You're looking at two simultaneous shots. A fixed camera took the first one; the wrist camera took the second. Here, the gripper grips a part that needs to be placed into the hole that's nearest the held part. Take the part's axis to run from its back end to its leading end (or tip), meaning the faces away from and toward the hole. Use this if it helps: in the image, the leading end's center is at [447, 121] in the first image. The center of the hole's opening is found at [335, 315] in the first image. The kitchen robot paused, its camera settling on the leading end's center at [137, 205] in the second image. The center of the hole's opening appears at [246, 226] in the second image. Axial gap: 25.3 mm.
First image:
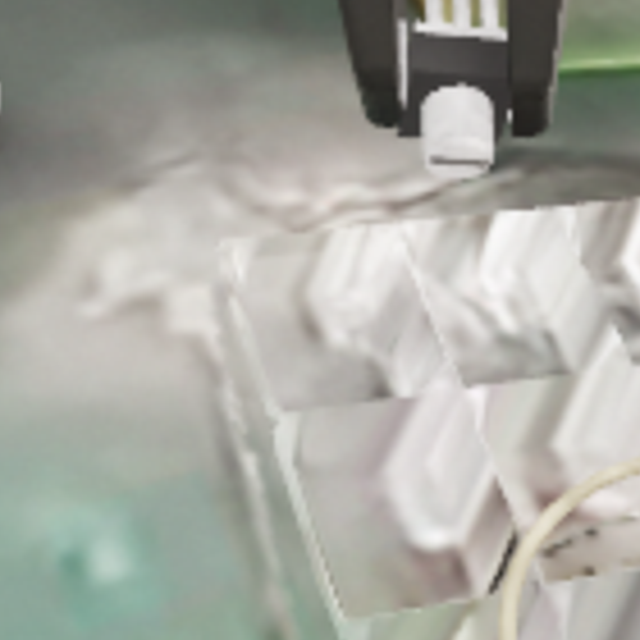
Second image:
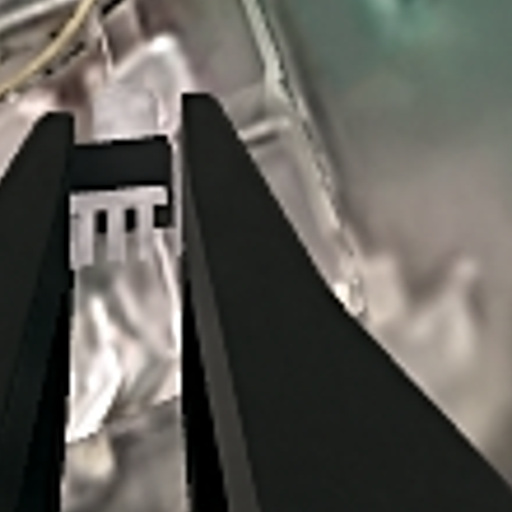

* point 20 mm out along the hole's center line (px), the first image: [370, 161]
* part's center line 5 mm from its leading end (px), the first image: [456, 87]
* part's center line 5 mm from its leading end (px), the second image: [126, 184]
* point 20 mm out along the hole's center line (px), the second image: [212, 200]
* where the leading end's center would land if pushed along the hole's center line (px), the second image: [191, 237]
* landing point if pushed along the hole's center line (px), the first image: [398, 316]

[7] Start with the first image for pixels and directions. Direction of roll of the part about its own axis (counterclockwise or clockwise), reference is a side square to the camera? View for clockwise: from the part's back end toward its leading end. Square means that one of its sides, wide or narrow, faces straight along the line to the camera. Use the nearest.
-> counterclockwise

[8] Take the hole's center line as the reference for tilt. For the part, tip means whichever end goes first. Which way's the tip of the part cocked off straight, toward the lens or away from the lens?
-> Away

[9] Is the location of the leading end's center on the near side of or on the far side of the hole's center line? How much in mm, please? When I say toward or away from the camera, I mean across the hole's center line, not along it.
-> far side, 1.8 mm

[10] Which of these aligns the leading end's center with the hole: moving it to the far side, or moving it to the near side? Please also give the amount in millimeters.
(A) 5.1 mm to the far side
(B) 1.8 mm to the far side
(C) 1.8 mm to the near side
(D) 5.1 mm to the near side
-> C
